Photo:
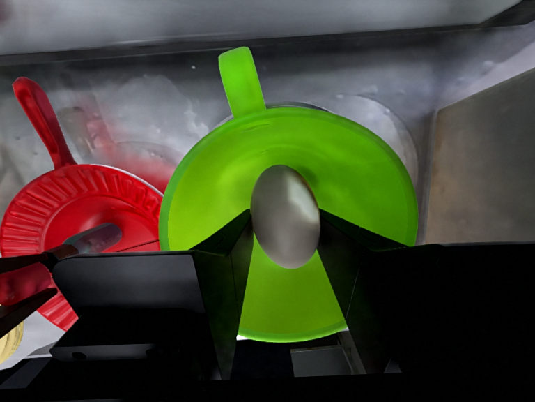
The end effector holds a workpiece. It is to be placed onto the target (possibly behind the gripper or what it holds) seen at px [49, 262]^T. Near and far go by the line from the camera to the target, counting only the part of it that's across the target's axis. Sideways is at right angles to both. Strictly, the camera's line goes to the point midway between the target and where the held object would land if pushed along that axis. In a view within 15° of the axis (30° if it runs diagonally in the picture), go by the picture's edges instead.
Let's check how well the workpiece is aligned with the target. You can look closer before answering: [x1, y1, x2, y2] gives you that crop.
[0, 220, 100, 320]
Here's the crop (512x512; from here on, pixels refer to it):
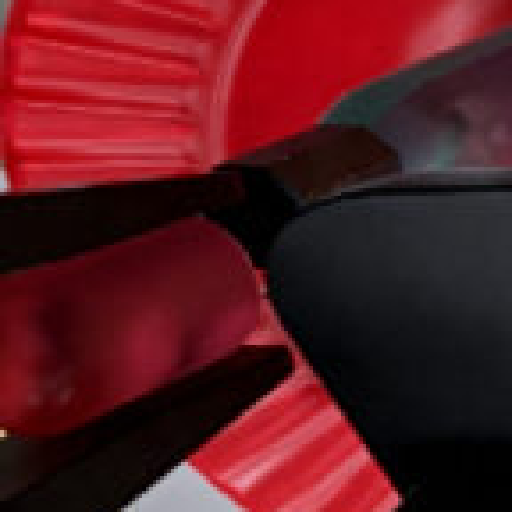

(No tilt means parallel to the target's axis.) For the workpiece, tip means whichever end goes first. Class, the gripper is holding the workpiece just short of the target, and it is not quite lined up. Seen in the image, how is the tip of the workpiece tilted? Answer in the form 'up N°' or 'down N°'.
down 7°

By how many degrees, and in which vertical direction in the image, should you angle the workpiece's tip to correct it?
7° up

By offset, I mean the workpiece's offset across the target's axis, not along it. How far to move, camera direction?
2.9 mm toward the camera.

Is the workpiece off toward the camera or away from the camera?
away from the camera

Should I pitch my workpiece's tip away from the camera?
Yes.

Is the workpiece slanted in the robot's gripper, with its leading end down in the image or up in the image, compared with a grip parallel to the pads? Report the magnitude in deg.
Up, 1 degree
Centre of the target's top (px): [251, 218]
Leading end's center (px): [203, 281]
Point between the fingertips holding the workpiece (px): [241, 262]
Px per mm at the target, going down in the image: 7.5
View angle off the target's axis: 54 degrees
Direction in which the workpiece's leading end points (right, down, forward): [0.18, -0.15, 0.97]
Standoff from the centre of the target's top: 6.0 mm
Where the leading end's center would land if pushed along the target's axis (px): [255, 255]
